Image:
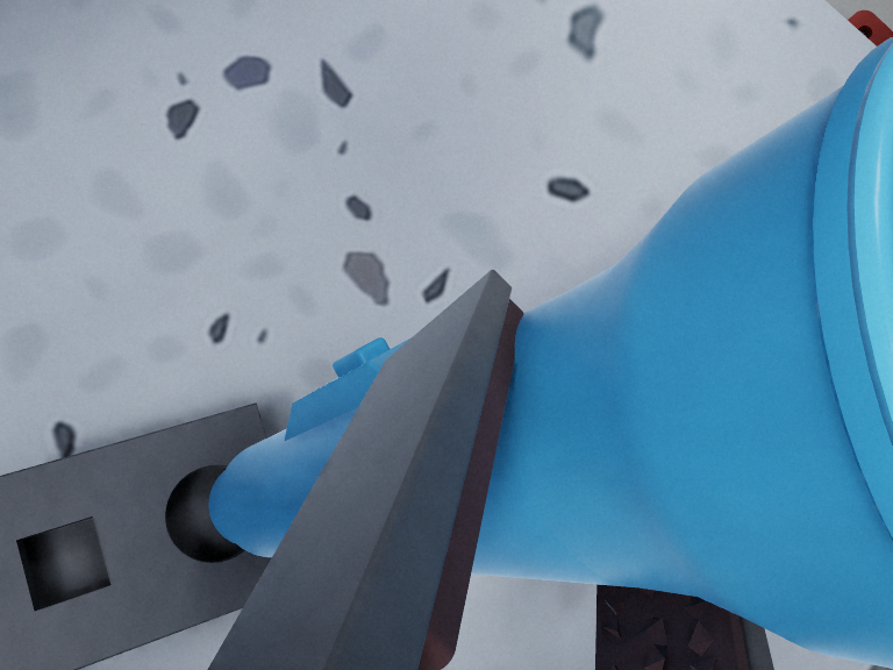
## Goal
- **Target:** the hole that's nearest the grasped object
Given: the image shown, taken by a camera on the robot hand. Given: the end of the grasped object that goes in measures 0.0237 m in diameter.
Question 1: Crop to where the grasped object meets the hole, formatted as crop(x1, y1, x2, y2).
crop(140, 370, 410, 640)
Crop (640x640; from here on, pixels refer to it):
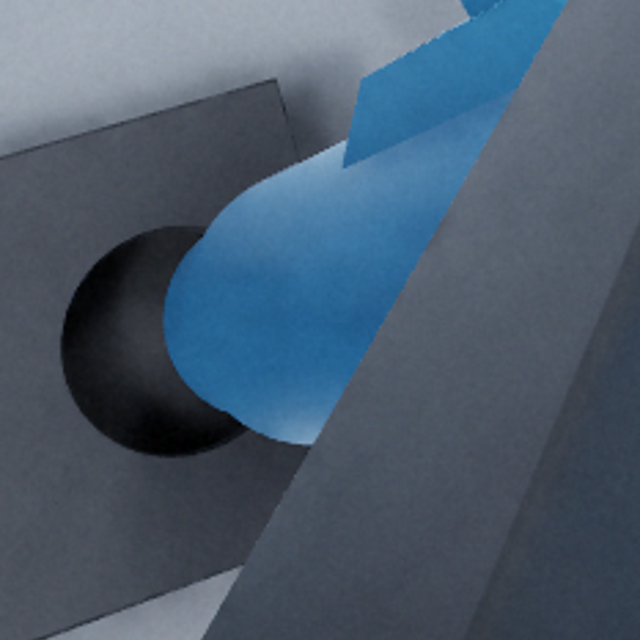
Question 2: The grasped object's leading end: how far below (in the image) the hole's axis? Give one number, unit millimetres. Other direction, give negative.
-2.6
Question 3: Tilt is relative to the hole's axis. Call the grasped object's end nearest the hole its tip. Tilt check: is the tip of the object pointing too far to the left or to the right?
left
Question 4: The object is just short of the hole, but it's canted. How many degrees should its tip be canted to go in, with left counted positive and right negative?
-11°
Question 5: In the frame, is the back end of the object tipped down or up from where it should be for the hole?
up
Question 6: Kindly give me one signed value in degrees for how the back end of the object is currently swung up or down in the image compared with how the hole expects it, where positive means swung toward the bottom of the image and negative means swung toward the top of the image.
-2°
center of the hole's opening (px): (179, 339)
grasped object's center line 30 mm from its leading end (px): (343, 298)
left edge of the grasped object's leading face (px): (160, 314)
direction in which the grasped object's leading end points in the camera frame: [-0.49, 0.23, 0.84]
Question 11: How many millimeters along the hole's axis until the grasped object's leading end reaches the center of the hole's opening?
Unclear when looking along the axis: roughly 0 to 18 mm. A look from the side would help.
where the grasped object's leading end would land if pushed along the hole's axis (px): (256, 317)
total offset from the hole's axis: 9.0 mm
